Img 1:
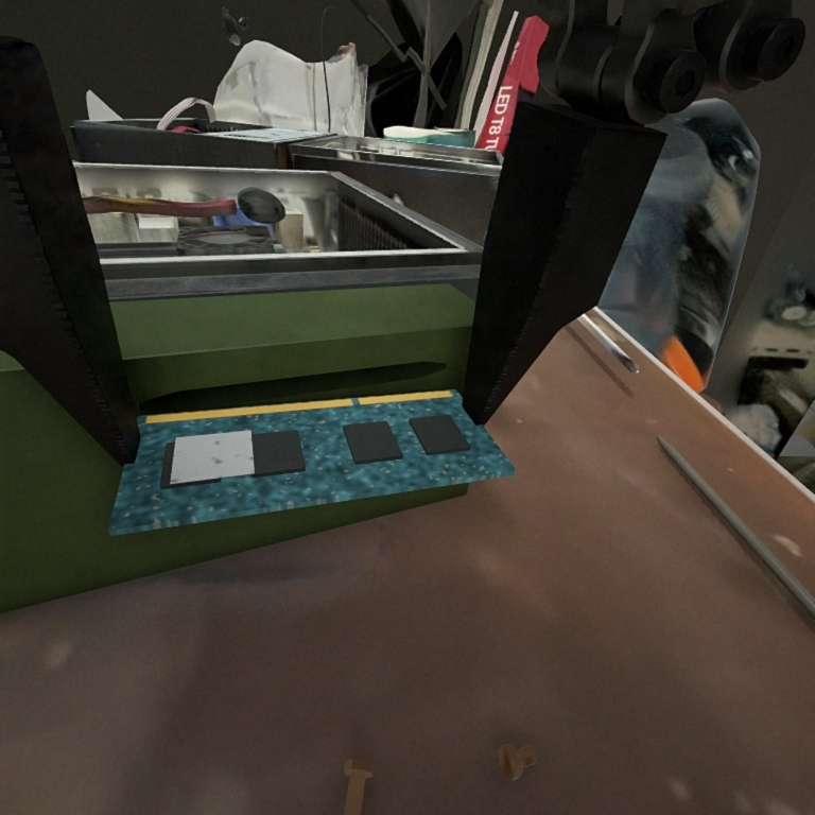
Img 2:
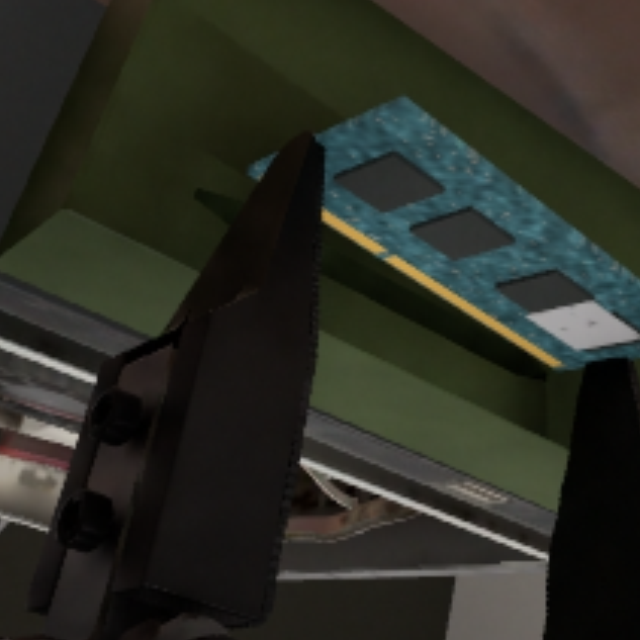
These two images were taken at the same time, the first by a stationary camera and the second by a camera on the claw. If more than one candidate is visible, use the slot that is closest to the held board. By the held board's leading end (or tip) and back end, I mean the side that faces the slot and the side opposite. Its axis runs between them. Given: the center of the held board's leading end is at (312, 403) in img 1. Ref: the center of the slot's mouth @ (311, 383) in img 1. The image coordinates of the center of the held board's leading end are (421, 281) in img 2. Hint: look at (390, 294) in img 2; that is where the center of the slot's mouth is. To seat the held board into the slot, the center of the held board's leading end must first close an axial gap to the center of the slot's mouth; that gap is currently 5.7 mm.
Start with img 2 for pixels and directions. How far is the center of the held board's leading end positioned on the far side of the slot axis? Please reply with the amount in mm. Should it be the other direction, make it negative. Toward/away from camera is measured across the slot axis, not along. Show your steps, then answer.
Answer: Img 2: leading end at (421, 281), slot at (390, 294)
Img 1: leading end at (312, 403), slot at (311, 383)
Let g be the gap along the axis, d the offset away from img 2's camera, and s the offset downward in img 2
s ≈ -0.3 mm
In img 2 it looks 5.2 mm out along the axis: 0.64 g + 0.77 d = 5.2
In img 1 it looks -1.8 mm across the axis (right is positive): -0.95 d - 0.3 s = -1.8
Solving: g = 5.7 mm, d = 2.0 mm
So: 2.0
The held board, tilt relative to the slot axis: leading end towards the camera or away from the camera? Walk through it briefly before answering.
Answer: Leading end at (421, 281)
20 mm back along its center line: (523, 253)
If it were straight, that would be at (512, 248)
The difference has a component of 8.8 px away from the camera
At about 4.96 px/mm, that's 8.8 / 4.96 = 1.8 mm
Its back end leans asin(1.8 / 20) = 5° that way, so its leading end points towards the camera
So: towards
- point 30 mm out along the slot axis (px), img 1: (354, 465)
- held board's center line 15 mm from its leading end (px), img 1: (323, 445)
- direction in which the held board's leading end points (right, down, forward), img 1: [-0.30, -0.54, 0.78]
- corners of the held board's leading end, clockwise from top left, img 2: (247, 165), (558, 365), (557, 371), (245, 172)
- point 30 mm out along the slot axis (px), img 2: (525, 245)
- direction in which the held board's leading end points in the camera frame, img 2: [-0.72, 0.23, 0.66]
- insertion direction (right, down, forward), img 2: [-0.64, 0.27, 0.72]
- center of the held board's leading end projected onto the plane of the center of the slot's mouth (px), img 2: (398, 289)
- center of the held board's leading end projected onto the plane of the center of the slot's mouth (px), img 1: (305, 390)
